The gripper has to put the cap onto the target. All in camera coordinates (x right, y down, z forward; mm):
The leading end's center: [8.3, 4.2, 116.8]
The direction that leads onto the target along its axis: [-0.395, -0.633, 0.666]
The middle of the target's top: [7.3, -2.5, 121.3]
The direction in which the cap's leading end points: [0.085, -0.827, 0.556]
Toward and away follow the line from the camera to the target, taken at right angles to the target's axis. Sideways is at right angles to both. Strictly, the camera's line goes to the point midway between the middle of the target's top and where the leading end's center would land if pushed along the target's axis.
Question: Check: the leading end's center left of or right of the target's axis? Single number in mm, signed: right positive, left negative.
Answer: -2.8
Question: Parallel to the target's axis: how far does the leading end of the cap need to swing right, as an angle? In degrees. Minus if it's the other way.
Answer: -31
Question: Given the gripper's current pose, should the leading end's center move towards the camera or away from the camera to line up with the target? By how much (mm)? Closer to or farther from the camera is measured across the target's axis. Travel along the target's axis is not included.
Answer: Towards, 0.5 mm
